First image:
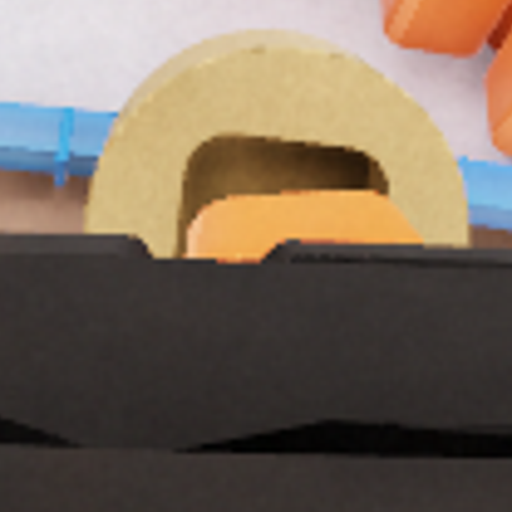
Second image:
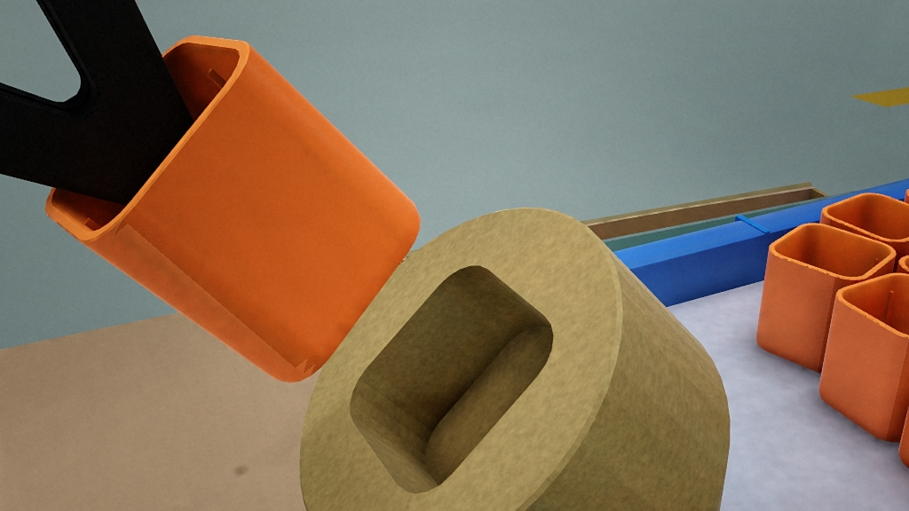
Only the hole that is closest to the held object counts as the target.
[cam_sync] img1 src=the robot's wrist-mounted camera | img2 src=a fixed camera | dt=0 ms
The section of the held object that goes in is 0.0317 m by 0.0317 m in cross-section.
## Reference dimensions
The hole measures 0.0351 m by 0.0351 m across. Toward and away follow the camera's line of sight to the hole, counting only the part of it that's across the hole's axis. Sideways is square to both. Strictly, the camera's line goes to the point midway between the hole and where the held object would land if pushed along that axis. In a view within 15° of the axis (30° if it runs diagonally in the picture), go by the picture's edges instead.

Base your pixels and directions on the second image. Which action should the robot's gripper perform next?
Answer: Turn the held object 11 degrees clockwise, as seen from its tail end. Then guide it straight in.
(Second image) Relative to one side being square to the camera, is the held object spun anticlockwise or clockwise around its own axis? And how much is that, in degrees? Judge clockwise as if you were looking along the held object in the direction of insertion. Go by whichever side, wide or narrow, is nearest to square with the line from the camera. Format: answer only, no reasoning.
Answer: Anticlockwise, 6 degrees
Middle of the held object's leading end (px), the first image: (299, 295)
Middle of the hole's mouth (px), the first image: (279, 240)
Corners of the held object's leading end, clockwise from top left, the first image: (184, 199), (401, 185), (405, 386), (200, 399)
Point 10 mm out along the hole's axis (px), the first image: (284, 256)
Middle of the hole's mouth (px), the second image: (444, 371)
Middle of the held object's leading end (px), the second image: (323, 280)
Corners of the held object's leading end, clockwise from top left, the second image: (339, 181), (441, 216), (304, 400), (220, 336)
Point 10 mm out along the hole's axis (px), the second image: (405, 341)
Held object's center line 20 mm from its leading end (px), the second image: (225, 199)
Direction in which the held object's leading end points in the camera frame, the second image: [0.61, 0.57, 0.55]
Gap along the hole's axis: 0.0291 m
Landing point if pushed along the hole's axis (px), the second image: (445, 374)
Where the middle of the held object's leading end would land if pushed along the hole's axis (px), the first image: (282, 241)
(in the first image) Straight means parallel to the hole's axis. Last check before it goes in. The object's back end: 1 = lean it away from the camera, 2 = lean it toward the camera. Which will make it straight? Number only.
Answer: 1
